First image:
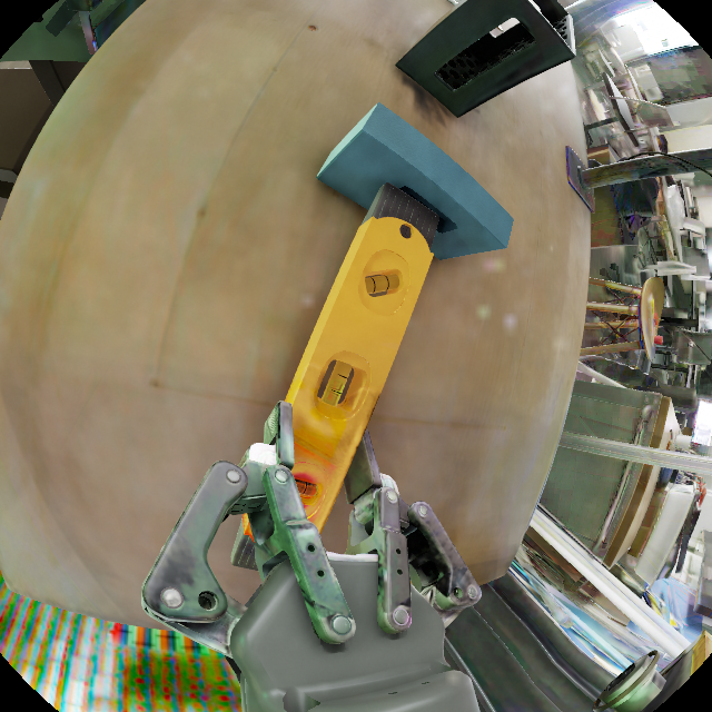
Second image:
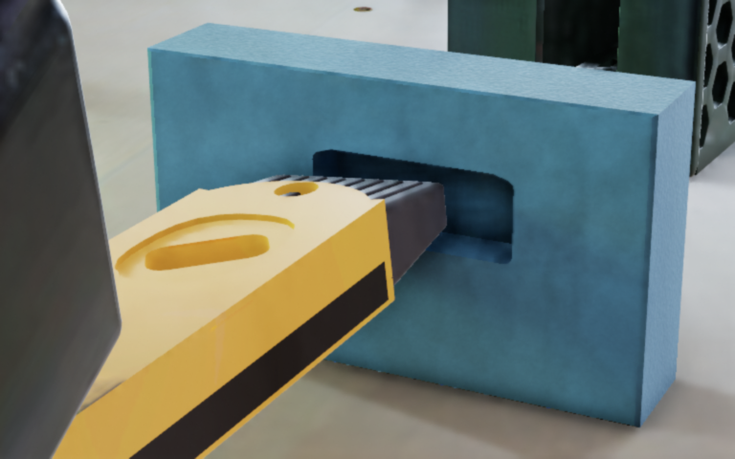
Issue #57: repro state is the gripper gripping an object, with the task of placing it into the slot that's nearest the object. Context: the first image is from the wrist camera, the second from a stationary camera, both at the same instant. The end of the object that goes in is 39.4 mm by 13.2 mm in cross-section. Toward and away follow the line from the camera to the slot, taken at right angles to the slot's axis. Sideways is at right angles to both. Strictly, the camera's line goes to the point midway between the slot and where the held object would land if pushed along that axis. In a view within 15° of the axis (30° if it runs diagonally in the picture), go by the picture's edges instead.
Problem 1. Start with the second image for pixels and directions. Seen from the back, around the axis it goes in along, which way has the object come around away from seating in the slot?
Counterclockwise

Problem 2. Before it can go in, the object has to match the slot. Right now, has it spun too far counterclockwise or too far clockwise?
counterclockwise

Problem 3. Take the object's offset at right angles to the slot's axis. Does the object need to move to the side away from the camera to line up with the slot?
No

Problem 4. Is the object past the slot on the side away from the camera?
Yes

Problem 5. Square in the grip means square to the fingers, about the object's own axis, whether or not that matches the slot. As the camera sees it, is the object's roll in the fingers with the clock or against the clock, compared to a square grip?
against the clock

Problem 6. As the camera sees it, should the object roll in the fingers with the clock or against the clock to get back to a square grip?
with the clock
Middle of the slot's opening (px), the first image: [425, 210]
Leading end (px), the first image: [411, 200]
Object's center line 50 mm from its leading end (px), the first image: [381, 271]
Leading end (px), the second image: [361, 198]
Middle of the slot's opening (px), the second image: [410, 204]
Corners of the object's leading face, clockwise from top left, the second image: [276, 172], [445, 180], [450, 226], [282, 215]
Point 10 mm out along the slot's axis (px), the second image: [388, 220]
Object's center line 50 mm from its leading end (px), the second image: [236, 284]
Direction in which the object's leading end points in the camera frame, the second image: [0.45, -0.33, 0.83]
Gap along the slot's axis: 0.1 mm
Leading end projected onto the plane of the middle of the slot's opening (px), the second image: [361, 198]
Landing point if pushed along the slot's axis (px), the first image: [411, 200]

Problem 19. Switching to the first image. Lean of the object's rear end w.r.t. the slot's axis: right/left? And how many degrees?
Left, 0.1°
